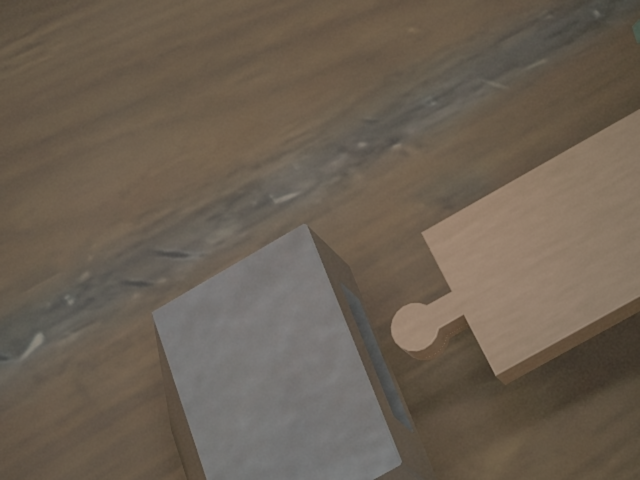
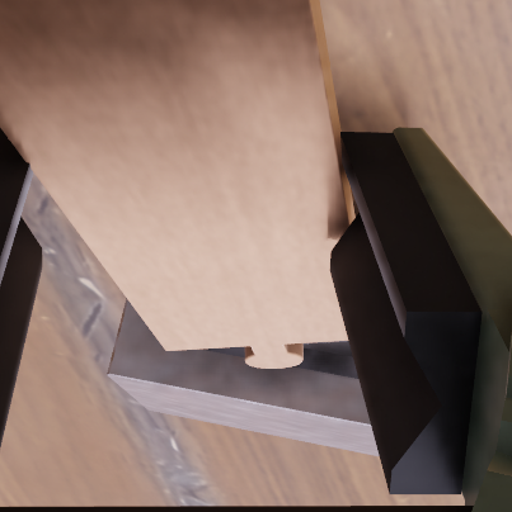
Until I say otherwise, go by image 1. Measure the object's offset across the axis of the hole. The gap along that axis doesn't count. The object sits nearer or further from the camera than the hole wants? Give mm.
Nearer, 3.6 mm.

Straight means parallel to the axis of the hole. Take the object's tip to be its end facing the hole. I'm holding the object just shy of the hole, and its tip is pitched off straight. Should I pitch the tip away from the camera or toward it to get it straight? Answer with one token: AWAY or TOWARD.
AWAY

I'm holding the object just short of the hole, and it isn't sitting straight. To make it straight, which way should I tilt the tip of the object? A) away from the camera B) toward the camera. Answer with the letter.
A

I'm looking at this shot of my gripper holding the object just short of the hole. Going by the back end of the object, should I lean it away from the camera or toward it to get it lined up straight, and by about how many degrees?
Toward the camera, 3°
